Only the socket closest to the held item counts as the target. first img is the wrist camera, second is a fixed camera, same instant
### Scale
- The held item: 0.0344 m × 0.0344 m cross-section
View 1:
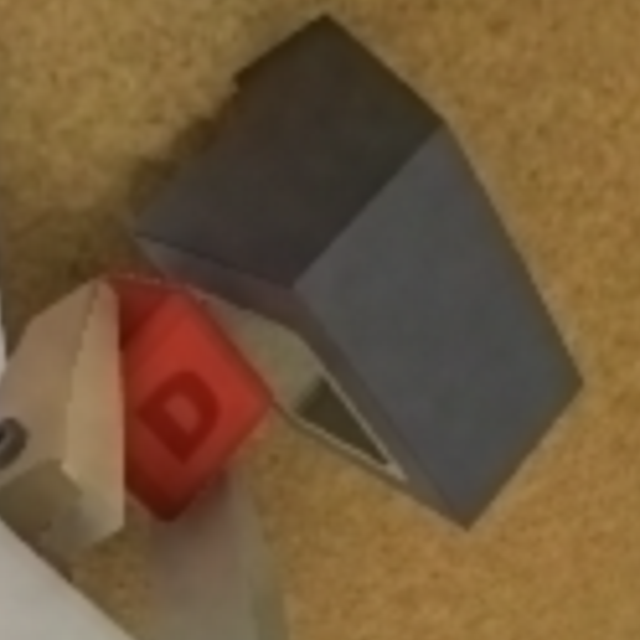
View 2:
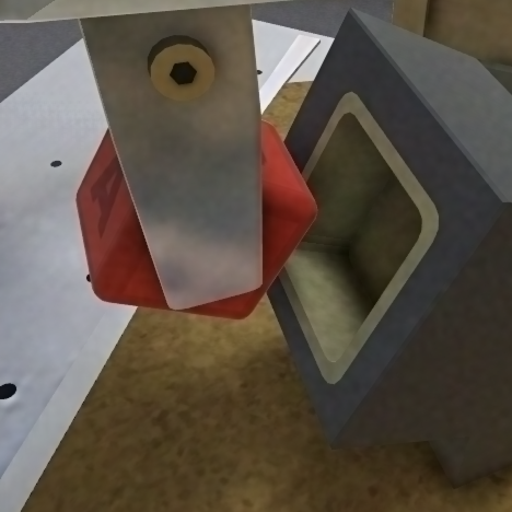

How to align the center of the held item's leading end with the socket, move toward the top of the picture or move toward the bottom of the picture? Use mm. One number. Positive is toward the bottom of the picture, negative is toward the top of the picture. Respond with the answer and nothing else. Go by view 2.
+0.4

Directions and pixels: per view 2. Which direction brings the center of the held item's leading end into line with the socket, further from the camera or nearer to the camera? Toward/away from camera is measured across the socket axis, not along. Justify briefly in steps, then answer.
View 2: leading end at (264, 221), socket at (339, 234)
View 1: leading end at (194, 330), socket at (292, 381)
Let g be the gap along the axis, d the offset away from view 2's camera, and s the offset downward in view 2
s ≈ -0.4 mm
In view 2 it looks 17.3 mm out along the axis: 0.84 g + 0.55 d = 17.3
In view 1 it looks -21.7 mm across the axis (right is positive): -1.0 d + 0.01 s = -21.7
Solving: g = 6.4 mm, d = 21.7 mm
Answer: Nearer

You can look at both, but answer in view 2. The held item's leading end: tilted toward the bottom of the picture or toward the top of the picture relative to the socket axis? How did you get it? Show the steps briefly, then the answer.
Leading end at (264, 221)
30 mm back along its center line: (133, 188)
If it were straight, that would be at (128, 201)
The difference has a component of 13.8 px toward the top of the picture
At about 5.05 px/mm, that's 13.8 / 5.05 = 2.7 mm
Its tail end leans asin(2.7 / 30) = 5° that way, so its leading end points toward the bottom of the picture
Answer: Down

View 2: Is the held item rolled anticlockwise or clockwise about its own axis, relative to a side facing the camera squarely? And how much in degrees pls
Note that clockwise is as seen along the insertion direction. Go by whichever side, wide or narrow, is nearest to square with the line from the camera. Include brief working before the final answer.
Across its leading end, its midline runs from (231, 274) to (300, 165)
Square to the camera, that would run from (246, 292) to (282, 151)
So it's rolled about 33° clockwise
Answer: 33° clockwise

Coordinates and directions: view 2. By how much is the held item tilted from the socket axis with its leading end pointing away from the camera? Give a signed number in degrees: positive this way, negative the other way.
+3

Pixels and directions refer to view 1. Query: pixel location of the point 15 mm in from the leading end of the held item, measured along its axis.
(145, 384)

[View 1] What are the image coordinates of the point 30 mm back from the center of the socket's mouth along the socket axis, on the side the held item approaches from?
(191, 488)

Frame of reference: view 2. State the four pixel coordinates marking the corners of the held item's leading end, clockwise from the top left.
(277, 124), (326, 212), (249, 324), (214, 229)

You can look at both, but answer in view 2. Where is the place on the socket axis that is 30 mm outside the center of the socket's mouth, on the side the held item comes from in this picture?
(201, 214)

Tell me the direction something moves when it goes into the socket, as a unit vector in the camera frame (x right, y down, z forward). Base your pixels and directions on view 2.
[0.76, 0.10, 0.65]

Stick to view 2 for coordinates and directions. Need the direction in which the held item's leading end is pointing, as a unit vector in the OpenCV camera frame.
[0.71, 0.19, 0.68]

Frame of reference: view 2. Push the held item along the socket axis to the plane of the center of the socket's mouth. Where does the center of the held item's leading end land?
(289, 225)

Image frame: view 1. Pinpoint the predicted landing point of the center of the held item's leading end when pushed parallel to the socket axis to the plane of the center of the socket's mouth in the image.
(215, 308)

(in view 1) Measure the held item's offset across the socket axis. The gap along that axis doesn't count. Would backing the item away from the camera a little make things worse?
Yes

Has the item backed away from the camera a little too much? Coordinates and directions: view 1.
Yes
